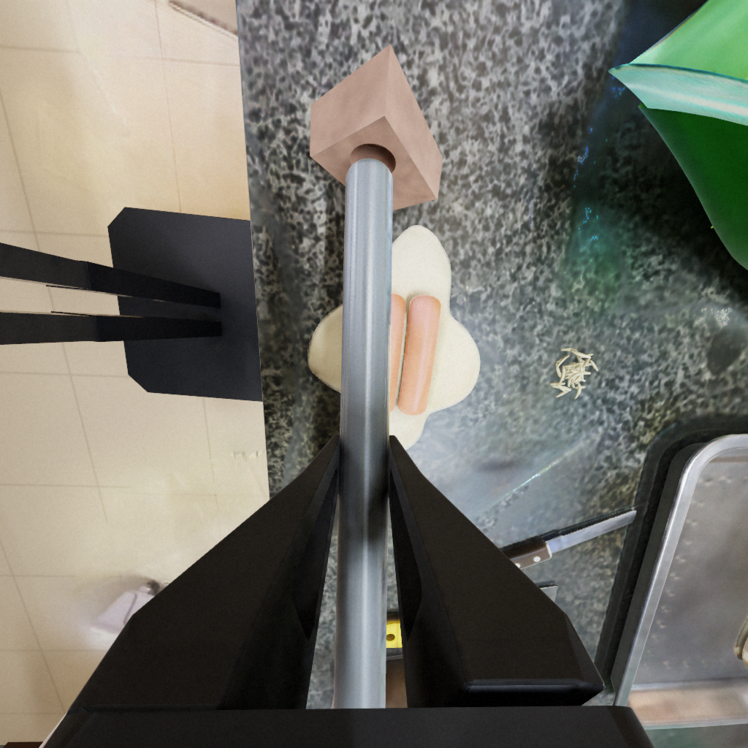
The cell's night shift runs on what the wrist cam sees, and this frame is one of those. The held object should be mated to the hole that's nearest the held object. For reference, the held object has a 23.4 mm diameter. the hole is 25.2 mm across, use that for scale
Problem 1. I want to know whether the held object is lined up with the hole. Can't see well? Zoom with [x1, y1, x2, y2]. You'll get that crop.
[170, 0, 580, 410]
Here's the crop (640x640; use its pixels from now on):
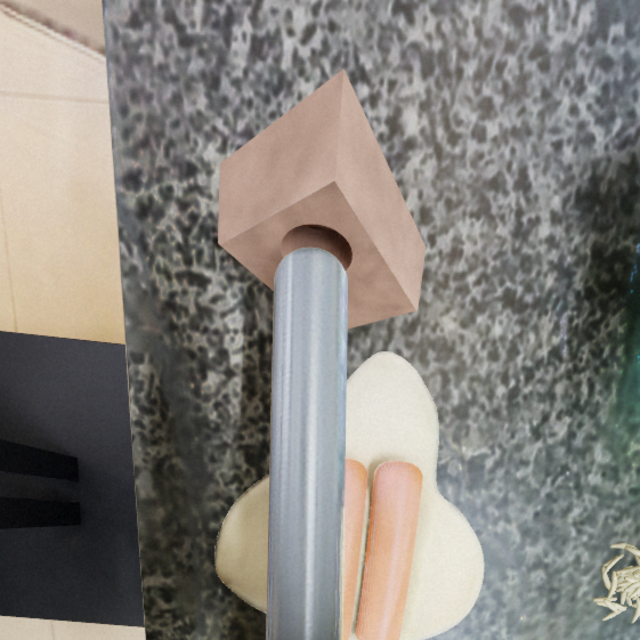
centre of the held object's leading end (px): (311, 283)
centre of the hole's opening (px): (316, 254)
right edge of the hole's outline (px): (352, 259)
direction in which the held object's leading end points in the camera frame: [0.02, -1.00, 0.03]
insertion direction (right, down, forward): [0.09, -0.98, -0.20]
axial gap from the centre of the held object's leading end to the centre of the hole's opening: 17.8 mm
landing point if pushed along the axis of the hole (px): (315, 217)
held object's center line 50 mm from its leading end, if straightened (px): (299, 449)
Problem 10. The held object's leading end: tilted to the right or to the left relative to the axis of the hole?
left
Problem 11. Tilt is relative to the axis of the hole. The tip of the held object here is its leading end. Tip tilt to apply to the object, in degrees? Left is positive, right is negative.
-3.0°
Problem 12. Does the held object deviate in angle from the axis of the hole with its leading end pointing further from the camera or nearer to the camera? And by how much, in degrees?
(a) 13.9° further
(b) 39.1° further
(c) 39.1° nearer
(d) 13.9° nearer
a
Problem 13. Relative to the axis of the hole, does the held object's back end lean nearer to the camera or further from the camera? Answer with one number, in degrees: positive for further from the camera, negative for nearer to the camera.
-13.9
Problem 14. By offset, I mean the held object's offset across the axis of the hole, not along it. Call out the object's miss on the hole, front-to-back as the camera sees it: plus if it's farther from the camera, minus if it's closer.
-15.2 mm
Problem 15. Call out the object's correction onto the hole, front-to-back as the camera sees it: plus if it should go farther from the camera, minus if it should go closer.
+15.2 mm
